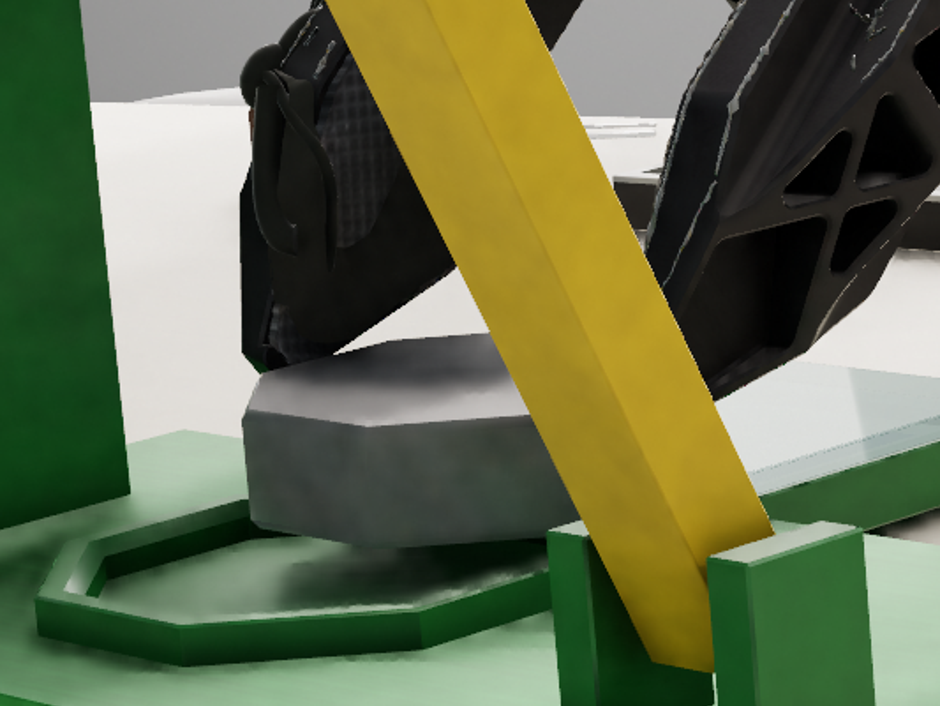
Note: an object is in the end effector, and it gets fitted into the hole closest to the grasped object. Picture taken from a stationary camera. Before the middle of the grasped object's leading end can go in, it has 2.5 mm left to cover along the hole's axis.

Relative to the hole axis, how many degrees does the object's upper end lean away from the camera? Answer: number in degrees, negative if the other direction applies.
-0.1
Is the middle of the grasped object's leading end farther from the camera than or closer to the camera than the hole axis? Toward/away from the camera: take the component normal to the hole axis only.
Farther
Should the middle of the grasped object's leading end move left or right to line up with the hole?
Left
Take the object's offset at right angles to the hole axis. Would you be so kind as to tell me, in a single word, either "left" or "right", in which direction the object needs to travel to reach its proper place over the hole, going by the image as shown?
left
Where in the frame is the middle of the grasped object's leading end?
(478, 492)
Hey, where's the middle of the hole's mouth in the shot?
(321, 547)
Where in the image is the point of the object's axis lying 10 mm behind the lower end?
(469, 394)
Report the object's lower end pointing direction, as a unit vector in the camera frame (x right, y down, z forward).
[0.09, 0.98, 0.19]
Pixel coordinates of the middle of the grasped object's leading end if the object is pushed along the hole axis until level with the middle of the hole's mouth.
(480, 516)
